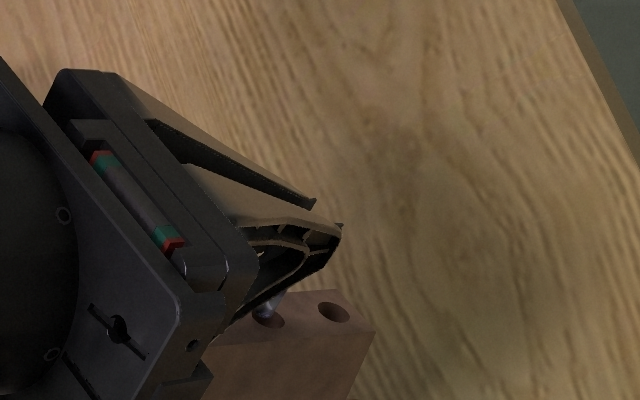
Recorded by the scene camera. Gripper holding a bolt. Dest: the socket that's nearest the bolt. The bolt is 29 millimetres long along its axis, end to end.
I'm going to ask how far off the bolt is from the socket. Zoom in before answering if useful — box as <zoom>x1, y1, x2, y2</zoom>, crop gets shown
<zoom>210, 270, 310, 370</zoom>
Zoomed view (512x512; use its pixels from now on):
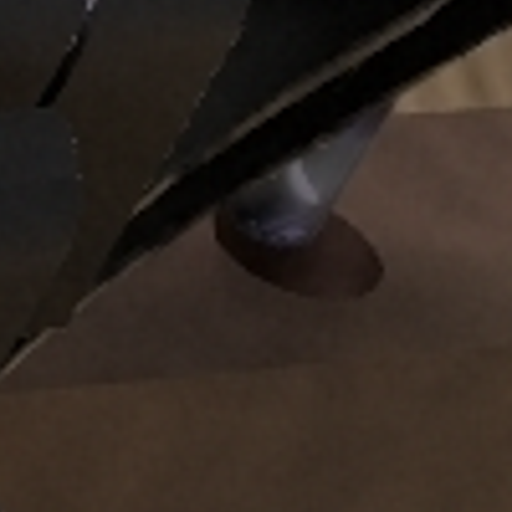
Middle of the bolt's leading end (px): (266, 216)
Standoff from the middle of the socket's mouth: 2.3 mm
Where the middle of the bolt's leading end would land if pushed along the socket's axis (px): (252, 251)
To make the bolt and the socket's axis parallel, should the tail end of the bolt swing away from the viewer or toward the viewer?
Away
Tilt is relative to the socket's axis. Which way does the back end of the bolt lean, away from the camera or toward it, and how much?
Toward the camera, 6 degrees.
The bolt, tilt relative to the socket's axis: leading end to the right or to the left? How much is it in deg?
Left, 7°
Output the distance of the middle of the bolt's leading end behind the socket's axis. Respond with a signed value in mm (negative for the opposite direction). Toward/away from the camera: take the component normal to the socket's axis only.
-2.4
